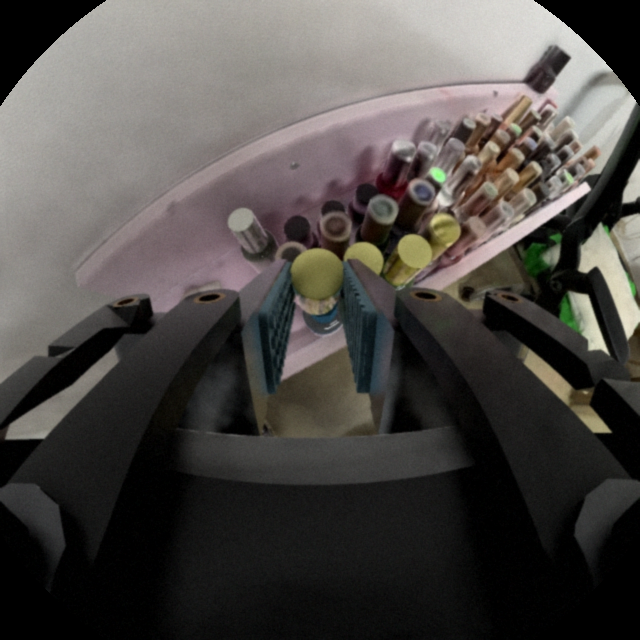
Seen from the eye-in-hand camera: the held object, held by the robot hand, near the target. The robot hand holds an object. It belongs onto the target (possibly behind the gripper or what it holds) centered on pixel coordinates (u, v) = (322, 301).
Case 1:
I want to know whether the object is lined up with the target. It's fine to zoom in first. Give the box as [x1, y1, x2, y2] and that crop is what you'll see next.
[260, 260, 360, 360]
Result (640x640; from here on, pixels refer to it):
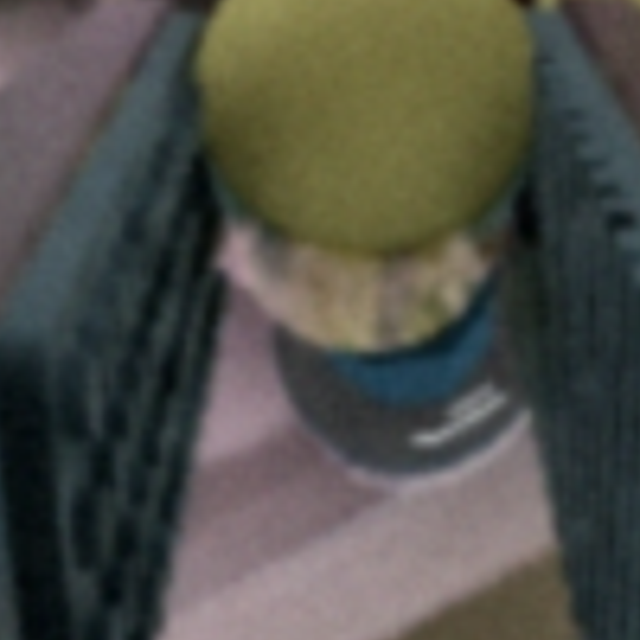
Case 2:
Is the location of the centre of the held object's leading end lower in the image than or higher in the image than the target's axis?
Higher
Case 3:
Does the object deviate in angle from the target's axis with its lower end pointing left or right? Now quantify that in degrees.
3 degrees left
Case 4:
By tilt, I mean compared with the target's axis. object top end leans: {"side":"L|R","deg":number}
{"side":"R","deg":3}
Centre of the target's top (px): (397, 267)
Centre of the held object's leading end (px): (365, 220)
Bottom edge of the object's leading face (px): (364, 352)
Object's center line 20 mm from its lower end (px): (366, 151)
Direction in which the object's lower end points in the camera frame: [-0.02, 0.14, 0.99]
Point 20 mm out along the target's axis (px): (388, 214)
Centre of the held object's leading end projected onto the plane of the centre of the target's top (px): (366, 225)
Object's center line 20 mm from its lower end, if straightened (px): (350, 158)
